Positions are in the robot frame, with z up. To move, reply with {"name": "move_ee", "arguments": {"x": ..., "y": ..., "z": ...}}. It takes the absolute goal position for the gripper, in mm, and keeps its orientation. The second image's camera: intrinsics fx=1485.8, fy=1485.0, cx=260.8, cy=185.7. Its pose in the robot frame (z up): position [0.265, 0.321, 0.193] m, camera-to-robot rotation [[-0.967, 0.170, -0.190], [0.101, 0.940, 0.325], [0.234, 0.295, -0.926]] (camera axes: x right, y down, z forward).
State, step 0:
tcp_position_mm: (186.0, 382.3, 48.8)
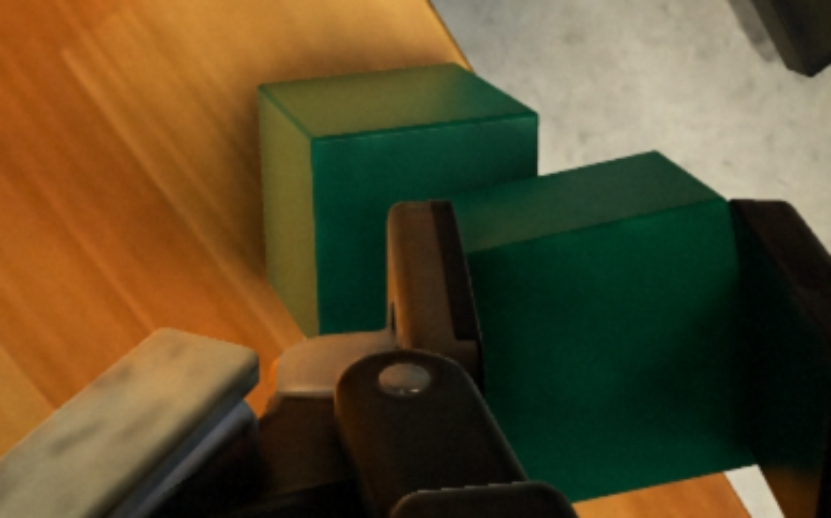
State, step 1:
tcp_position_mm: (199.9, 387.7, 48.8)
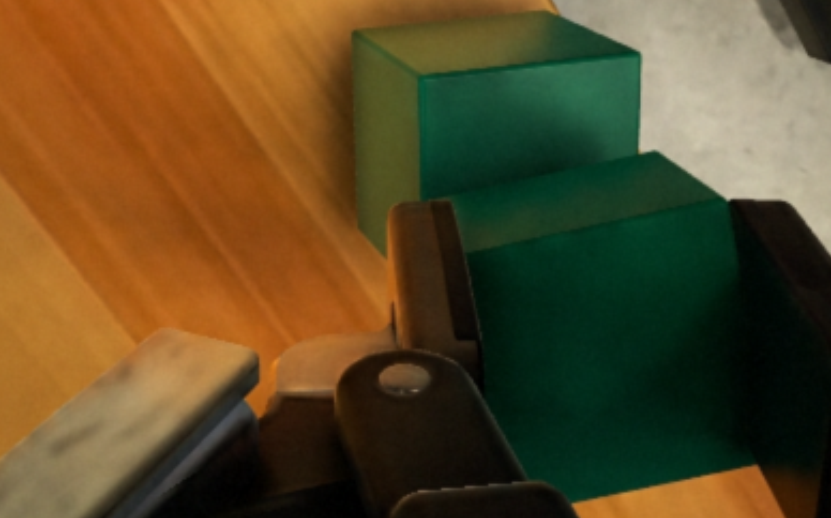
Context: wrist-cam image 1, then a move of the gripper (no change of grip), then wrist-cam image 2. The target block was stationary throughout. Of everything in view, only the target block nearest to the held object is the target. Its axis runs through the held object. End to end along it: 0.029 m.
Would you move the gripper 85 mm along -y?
{"name": "move_ee", "arguments": {"x": 199.9, "y": 302.7, "z": 48.8}}
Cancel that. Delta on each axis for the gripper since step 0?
(13.9, 5.4, 0.0)
